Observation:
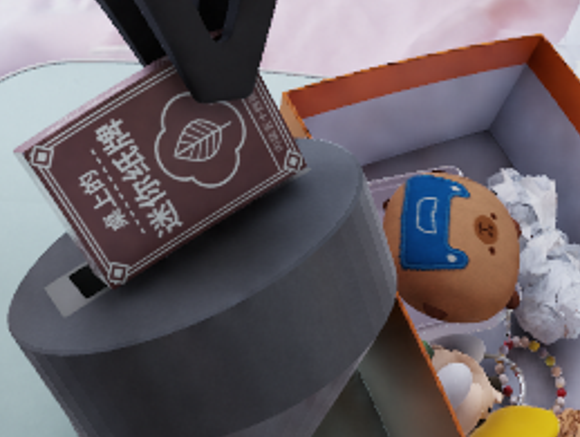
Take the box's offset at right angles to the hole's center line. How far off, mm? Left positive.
-7 mm
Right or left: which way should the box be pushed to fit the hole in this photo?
It should be pushed to the left.
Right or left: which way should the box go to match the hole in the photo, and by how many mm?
Left, 7 mm
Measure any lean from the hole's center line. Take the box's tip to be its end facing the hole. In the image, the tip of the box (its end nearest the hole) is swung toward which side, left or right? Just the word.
right
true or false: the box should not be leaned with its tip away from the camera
false
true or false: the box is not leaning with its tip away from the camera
true
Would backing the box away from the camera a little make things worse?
No
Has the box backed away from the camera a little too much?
No
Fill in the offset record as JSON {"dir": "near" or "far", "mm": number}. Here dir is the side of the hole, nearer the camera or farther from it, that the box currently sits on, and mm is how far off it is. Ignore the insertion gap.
{"dir": "near", "mm": 11}
